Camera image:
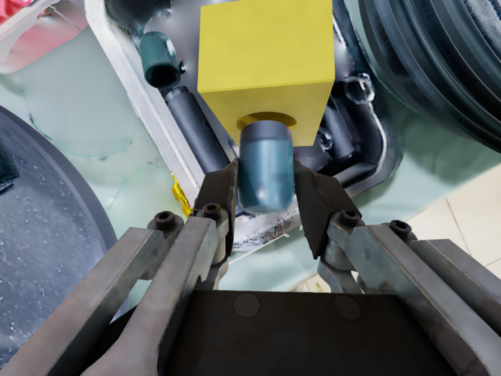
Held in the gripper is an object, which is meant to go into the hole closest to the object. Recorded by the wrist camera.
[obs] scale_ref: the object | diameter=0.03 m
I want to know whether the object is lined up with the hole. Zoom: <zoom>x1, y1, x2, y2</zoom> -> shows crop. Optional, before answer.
<zoom>170, 100, 360, 290</zoom>
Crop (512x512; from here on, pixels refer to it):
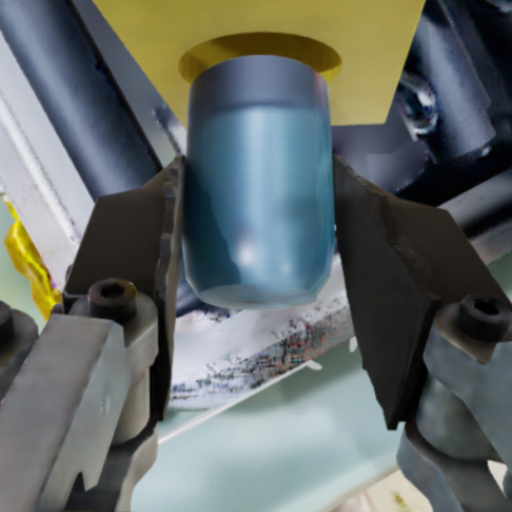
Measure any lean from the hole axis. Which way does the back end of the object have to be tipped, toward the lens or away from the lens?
Away from the lens
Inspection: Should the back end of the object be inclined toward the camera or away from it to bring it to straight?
The back end should be inclined 11° away from the camera.
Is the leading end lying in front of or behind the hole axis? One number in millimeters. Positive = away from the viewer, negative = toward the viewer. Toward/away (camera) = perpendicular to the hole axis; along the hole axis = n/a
-0.2
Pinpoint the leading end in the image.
(258, 95)
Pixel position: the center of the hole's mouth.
(259, 69)
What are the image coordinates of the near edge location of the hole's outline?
(259, 31)
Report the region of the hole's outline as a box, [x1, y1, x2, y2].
[178, 31, 341, 98]
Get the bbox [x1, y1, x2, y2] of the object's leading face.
[188, 53, 329, 129]
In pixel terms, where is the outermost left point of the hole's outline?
(178, 71)
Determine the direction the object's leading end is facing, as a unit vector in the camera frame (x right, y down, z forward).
[0.03, -0.95, 0.32]
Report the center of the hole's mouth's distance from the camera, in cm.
13.6 cm
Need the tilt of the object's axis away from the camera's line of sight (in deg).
58°
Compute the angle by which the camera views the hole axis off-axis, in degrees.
67°
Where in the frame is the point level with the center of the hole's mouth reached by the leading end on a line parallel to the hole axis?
(258, 69)
